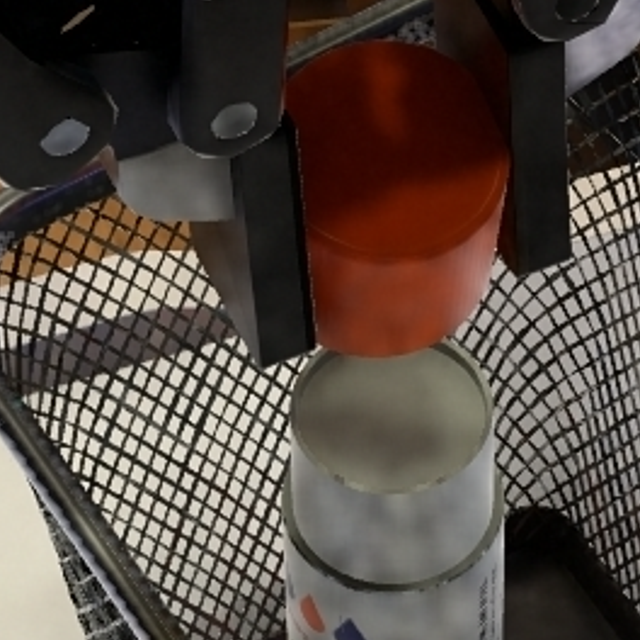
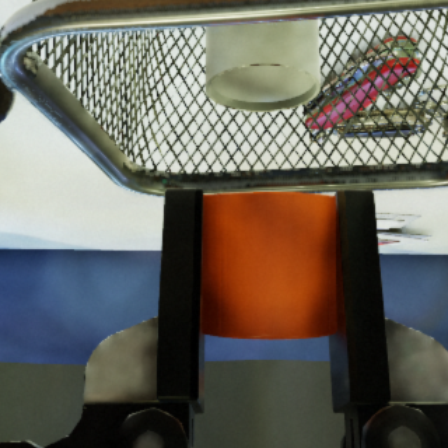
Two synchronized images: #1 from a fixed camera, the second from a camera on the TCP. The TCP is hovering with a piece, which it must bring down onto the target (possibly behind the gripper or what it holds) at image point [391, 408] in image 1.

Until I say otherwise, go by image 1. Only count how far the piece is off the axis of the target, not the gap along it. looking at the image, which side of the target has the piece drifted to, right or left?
left
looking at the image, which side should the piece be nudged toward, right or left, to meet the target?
right
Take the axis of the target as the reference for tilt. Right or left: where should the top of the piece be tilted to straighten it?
left
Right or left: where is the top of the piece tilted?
right
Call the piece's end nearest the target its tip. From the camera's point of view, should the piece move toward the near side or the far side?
Toward the near side.
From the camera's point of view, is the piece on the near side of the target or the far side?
The far side.
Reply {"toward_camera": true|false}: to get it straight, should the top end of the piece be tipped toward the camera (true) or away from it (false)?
{"toward_camera": false}
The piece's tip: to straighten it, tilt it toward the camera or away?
Toward, by 11°.
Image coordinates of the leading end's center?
(372, 247)
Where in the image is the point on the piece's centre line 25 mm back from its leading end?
(386, 148)
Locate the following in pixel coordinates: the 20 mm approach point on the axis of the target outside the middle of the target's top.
(389, 308)
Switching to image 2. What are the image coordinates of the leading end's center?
(267, 197)
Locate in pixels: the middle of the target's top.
(262, 89)
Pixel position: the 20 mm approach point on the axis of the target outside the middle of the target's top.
(264, 181)
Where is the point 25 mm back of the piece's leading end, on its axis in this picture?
(267, 330)
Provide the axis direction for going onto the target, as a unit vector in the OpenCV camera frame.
[-0.01, -0.96, 0.28]
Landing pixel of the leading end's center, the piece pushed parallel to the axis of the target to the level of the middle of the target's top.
(265, 78)
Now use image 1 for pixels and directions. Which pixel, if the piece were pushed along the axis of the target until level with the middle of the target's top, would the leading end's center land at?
(375, 373)
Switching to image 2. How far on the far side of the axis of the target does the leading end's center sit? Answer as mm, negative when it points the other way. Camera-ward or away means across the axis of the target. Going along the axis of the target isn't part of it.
-5.3
